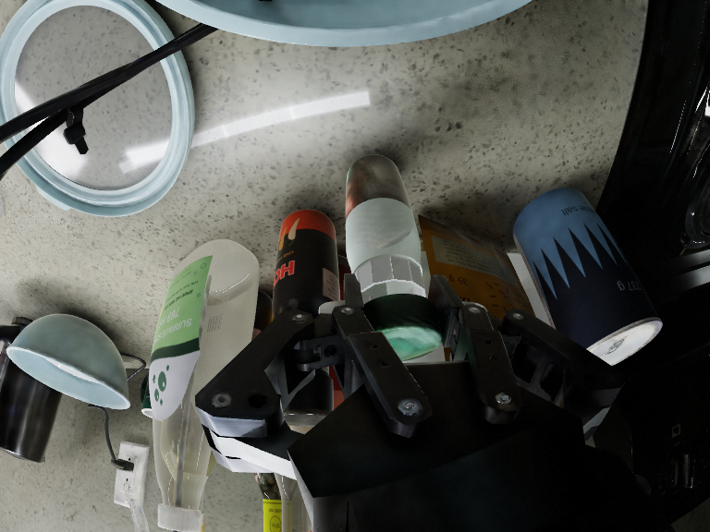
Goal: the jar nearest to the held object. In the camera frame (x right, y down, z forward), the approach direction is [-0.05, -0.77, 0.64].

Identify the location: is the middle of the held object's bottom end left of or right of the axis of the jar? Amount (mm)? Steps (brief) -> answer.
Leading end at [396, 315], jar at [390, 301]
Gap along the axis ≈ 4.9 mm
Pushed straight on, it lands at [395, 307]
Its miss has a component of 4.0 px right
Scale that way ≈ 2.0 px/mm
Offset = 4.0 / 2.0 = 2.0 mm
Answer: right, 2.0 mm
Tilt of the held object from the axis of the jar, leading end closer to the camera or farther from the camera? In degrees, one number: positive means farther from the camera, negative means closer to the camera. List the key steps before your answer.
If it were straight, the held object would be seen about 60° from end-on
It's seen about 61° from end-on
Its rear end leans 61 - 60 = 1° farther from the camera, so its leading end points closer to the camera
Answer: -1
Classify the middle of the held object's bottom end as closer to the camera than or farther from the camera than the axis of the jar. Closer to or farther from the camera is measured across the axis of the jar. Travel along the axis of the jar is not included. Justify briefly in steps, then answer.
Leading end at [396, 315], jar at [390, 301]
Gap along the axis ≈ 4.9 mm
Pushed straight on, it lands at [395, 307]
Its miss has a component of 6.9 px farther from the camera
Scale that way ≈ 1.07 px/mm
Offset = 6.9 / 1.07 = 6.4 mm
Answer: farther
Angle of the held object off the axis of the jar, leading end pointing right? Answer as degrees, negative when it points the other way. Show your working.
Leading end at [396, 315]
10 mm back along its center line: [398, 333]
If it were straight, that would be at [398, 333]
The difference has a component of 0.5 px left
At about 2.06 px/mm, that's 0.5 / 2.06 = 0.2 mm
Its rear end leans asin(0.2 / 10) = 1° that way, so its leading end points right
Answer: 1
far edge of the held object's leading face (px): [398, 333]
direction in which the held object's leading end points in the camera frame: [-0.03, -0.78, 0.62]
